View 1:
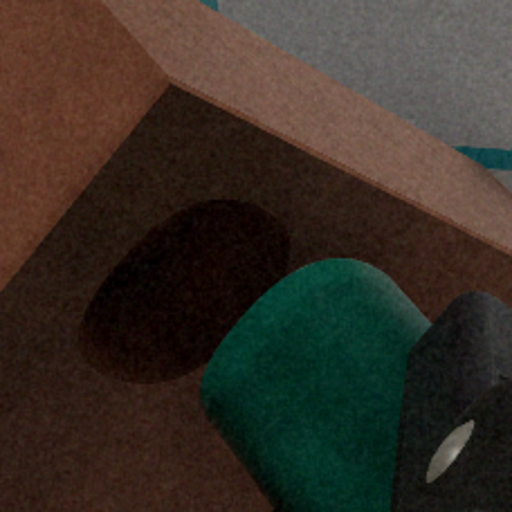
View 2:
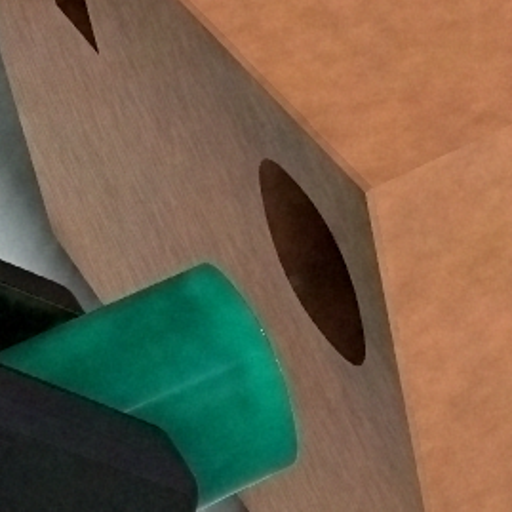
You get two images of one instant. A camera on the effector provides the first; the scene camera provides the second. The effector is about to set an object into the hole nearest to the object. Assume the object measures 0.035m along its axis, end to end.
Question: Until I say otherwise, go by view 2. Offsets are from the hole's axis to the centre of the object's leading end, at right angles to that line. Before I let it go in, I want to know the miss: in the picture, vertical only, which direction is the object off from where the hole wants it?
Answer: Down
